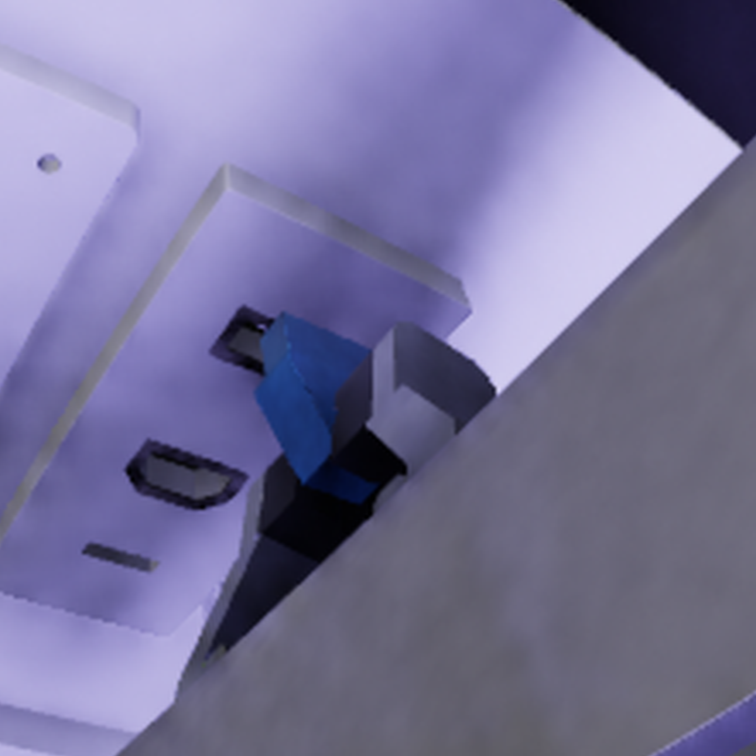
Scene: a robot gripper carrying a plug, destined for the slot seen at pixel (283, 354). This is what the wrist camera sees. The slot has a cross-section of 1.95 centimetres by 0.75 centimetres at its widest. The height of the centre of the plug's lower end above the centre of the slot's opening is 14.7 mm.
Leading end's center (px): [321, 346]
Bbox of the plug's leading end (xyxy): [260, 311, 381, 379]
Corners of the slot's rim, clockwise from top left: [247, 319], [340, 359], [317, 386], [224, 349]
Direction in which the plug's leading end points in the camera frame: [-0.12, -0.73, 0.67]
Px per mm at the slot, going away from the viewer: 4.3
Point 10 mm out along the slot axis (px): [289, 393]
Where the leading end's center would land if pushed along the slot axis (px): [310, 289]
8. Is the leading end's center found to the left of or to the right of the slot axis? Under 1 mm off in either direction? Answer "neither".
Right
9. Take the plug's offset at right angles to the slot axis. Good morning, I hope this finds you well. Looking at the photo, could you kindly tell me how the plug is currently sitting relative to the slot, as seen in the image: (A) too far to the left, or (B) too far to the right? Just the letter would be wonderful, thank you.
B
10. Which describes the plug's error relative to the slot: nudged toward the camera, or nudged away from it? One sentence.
It's nudged toward the camera.
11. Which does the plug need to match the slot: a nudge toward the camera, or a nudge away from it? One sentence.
It needs a nudge away from the camera.
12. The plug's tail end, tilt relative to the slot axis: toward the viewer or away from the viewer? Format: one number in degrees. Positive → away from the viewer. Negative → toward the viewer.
0.6
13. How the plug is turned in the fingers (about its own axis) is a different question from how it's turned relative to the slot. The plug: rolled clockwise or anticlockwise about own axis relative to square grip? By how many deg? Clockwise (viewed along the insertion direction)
Anticlockwise, 0.5 degrees
